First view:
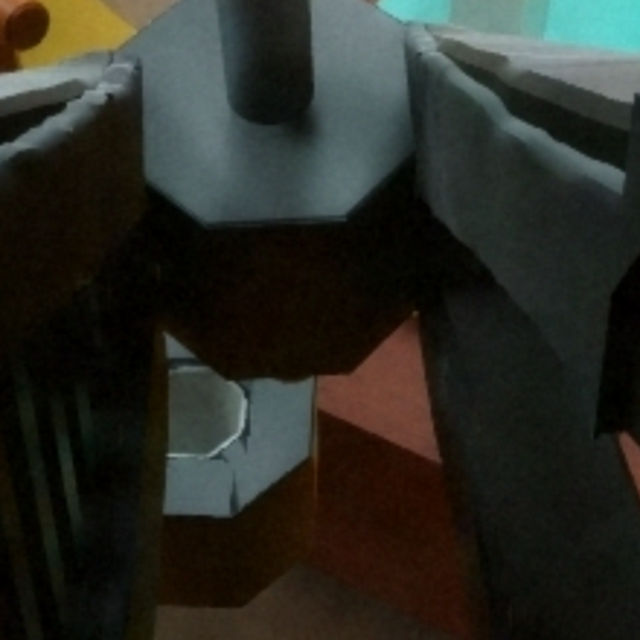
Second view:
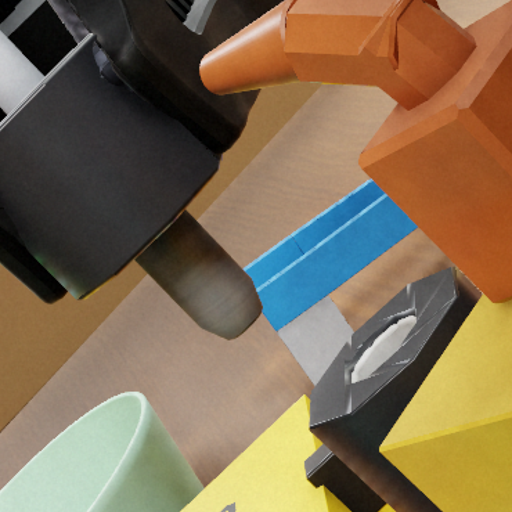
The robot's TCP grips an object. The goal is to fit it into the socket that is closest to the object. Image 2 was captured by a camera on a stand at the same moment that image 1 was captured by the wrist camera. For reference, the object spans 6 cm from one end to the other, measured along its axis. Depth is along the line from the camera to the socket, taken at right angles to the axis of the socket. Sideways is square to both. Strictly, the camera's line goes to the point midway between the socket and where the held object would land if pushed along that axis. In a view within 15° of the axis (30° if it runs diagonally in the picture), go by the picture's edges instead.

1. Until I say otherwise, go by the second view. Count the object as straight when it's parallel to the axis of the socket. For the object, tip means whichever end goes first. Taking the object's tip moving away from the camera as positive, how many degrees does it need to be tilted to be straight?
4.1°
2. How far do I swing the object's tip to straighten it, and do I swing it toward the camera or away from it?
4.1°, away from the camera
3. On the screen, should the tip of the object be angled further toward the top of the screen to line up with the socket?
Yes
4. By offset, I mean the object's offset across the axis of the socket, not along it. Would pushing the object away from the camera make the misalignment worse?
Yes
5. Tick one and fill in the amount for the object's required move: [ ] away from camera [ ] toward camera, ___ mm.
Toward camera, 4 mm
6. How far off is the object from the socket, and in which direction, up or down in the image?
8 mm down
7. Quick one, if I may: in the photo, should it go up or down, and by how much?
Up, 8 mm
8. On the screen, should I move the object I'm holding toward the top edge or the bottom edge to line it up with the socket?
top
